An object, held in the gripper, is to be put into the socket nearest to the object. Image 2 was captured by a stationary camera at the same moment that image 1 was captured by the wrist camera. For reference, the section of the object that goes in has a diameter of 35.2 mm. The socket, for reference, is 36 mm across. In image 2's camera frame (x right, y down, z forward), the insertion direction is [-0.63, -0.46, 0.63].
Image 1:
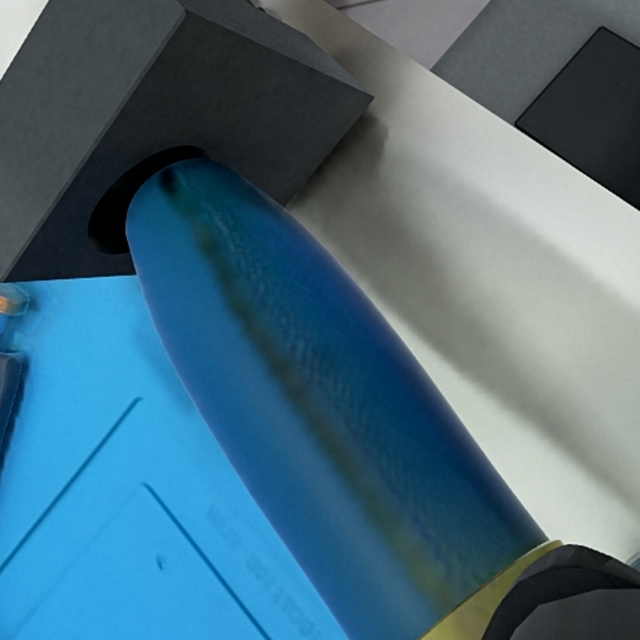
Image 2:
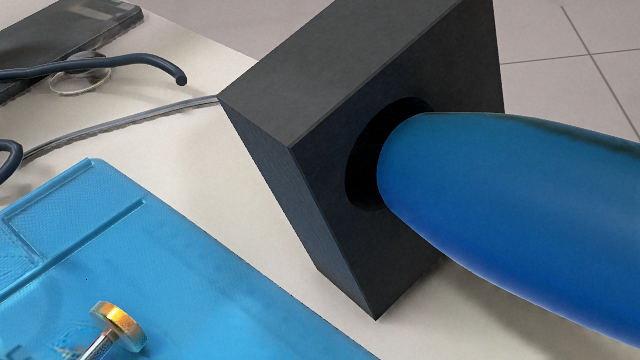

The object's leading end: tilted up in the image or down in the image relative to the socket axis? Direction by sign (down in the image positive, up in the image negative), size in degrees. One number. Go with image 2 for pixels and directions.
8

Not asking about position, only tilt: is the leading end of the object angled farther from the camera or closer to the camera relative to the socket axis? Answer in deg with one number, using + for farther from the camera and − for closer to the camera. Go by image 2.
11

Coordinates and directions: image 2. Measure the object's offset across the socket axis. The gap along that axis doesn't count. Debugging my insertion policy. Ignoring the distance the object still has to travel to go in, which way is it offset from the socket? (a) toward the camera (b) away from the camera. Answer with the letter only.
b
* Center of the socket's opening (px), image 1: (153, 202)
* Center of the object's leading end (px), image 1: (178, 202)
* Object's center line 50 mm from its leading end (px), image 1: (284, 354)
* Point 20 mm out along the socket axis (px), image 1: (200, 260)
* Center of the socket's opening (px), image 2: (392, 156)
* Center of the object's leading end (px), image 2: (411, 162)
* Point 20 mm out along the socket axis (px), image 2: (445, 189)
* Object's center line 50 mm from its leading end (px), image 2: (565, 218)
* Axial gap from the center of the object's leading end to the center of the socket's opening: 3.4 mm
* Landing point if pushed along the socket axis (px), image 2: (403, 157)
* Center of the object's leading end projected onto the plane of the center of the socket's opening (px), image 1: (171, 193)
